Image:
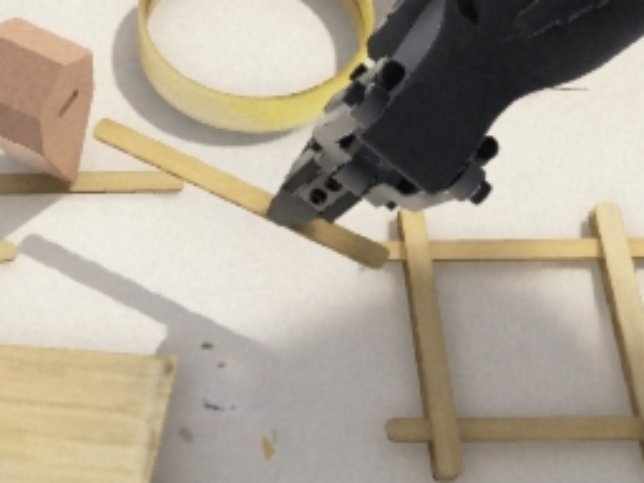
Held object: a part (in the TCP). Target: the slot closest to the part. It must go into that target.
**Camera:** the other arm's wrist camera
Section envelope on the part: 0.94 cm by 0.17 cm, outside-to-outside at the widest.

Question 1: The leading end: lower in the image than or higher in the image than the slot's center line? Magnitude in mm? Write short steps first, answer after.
Leading end at (96, 126), slot at (68, 103)
Gap along the axis ≈ 11.5 mm
Pushed straight in, it lands at (68, 113)
Its miss has a component of 8.3 px toward the bottom of the picture
Scale that way ≈ 2.84 px/mm
Offset = 8.3 / 2.84 = 2.9 mm
So: Lower, 2.9 mm
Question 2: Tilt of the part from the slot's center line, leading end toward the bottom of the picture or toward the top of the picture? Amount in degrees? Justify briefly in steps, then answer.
Leading end at (96, 126)
50 mm back along its center line: (219, 183)
If it were straight, that would be at (219, 183)
The difference has a component of 0.3 px toward the bottom of the picture
At about 2.93 px/mm, that's 0.3 / 2.93 = 0.1 mm
Its tail end leans asin(0.1 / 50) = 0° that way
So: 0 degrees
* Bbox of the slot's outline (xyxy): [58, 88, 77, 119]
